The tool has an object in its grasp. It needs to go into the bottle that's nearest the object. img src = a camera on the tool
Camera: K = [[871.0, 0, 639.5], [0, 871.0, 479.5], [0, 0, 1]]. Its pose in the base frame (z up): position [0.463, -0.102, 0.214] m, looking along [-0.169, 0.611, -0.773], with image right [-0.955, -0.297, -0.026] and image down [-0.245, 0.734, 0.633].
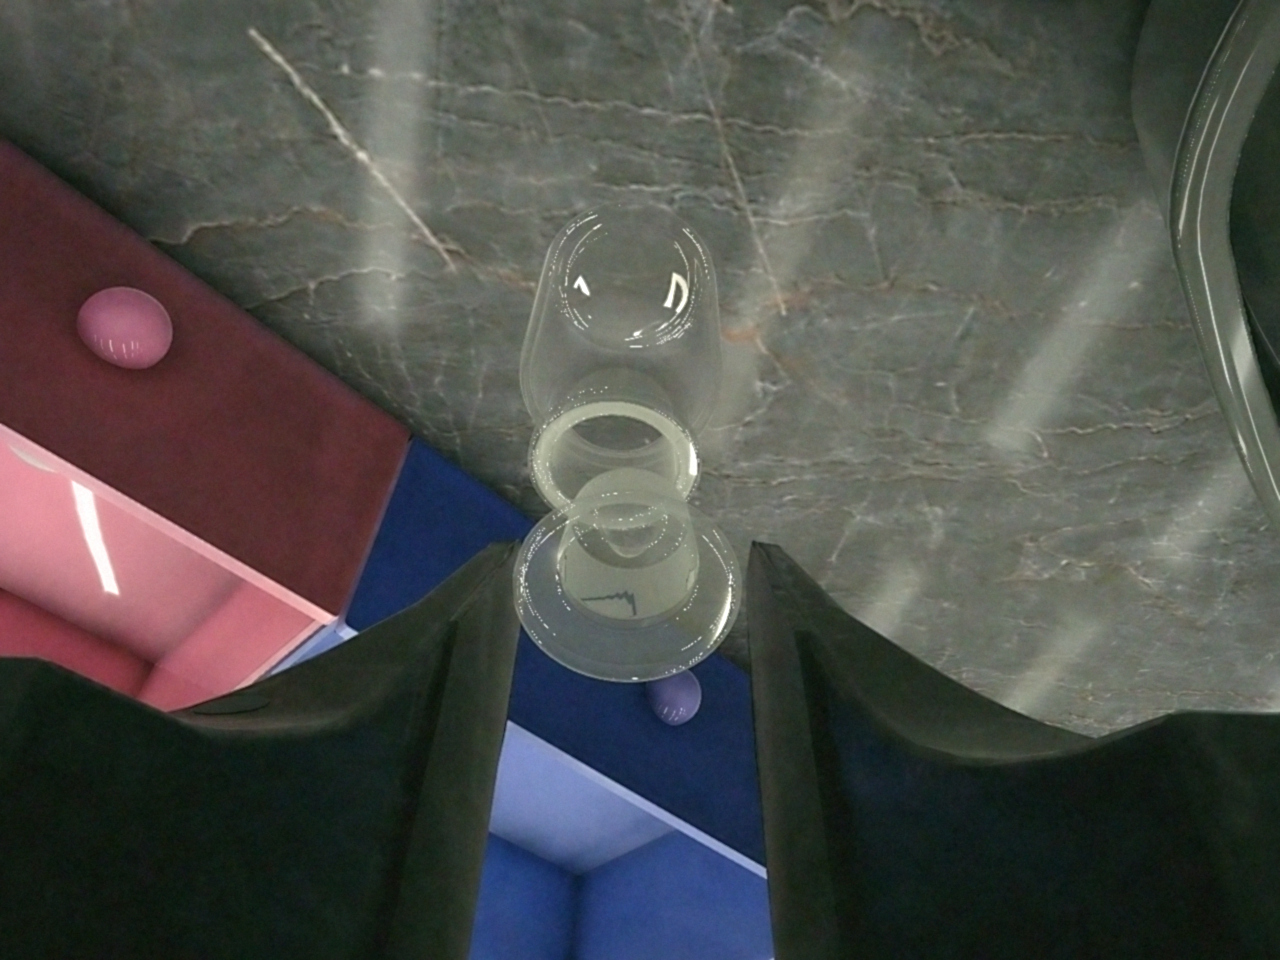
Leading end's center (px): (629, 520)
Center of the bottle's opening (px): (614, 468)
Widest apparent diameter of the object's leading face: 120 px
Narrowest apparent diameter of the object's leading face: 102 px
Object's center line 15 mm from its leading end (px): (628, 566)
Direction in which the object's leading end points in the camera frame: [0.01, -0.49, 0.87]
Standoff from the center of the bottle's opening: 11.2 mm
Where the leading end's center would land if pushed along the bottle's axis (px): (631, 482)
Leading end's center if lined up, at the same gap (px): (611, 506)
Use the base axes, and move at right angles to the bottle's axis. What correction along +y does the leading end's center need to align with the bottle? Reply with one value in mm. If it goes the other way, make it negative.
-2.2
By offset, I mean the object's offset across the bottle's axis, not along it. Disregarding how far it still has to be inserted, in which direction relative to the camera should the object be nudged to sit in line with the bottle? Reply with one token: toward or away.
toward
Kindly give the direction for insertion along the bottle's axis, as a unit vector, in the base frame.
[0.00, 0.00, -1.00]
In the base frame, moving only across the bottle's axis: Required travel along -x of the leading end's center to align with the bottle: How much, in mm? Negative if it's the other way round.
-4.2
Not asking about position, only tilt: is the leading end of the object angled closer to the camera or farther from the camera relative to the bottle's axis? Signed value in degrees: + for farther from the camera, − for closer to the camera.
10
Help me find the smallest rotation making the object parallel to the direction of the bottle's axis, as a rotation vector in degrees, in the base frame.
[-10, -2, 0]
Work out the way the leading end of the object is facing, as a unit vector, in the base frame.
[-0.04, 0.17, -0.98]
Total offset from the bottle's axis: 4.8 mm
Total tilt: 10 degrees
